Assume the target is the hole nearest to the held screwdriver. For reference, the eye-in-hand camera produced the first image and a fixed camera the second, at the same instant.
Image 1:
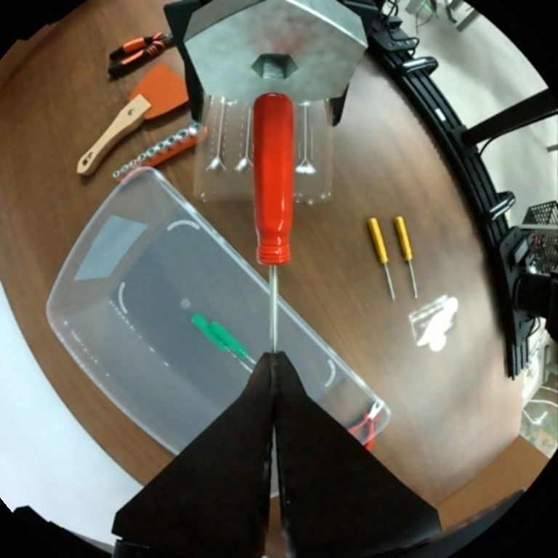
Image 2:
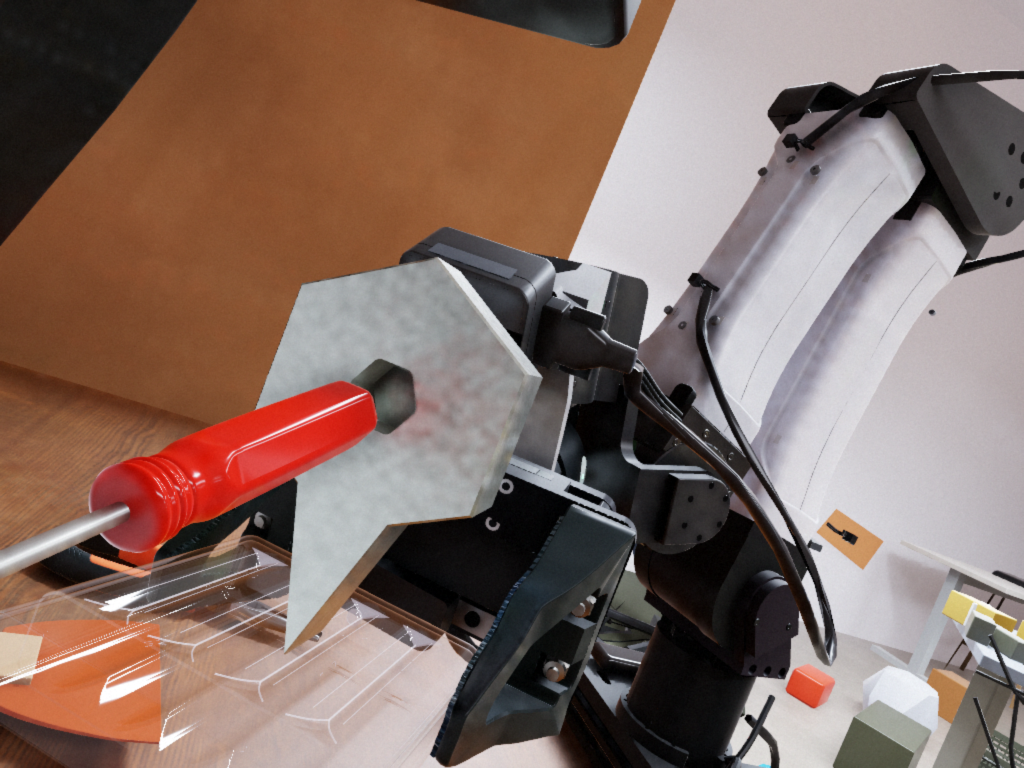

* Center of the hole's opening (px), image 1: (274, 66)
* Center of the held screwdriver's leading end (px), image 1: (273, 95)
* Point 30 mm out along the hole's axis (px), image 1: (272, 147)
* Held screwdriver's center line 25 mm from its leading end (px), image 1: (273, 172)
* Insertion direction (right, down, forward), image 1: [0.01, -0.99, -0.13]
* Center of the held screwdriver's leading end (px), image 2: (354, 409)
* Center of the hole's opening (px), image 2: (382, 396)
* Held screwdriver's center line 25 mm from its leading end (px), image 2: (270, 446)
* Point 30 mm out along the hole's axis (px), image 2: (304, 393)
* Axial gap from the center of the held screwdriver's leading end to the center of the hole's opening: 0.0103 m
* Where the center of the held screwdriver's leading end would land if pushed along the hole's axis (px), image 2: (377, 409)
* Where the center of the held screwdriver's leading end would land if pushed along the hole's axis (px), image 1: (274, 72)
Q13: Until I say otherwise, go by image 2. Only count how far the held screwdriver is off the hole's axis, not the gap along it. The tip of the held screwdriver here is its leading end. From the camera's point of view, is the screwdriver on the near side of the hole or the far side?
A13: The far side.
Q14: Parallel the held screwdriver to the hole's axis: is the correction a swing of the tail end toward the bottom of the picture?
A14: No
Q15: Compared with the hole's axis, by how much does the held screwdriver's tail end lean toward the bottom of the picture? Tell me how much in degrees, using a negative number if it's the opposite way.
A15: 12
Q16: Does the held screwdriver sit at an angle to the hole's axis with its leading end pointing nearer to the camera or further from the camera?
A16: Nearer
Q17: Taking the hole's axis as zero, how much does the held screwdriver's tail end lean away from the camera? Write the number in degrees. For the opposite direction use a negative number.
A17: 4
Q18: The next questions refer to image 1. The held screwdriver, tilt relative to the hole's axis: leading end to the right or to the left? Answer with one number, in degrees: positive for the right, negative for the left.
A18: -1
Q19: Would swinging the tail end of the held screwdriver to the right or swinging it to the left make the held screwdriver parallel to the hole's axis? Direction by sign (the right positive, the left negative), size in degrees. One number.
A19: -1
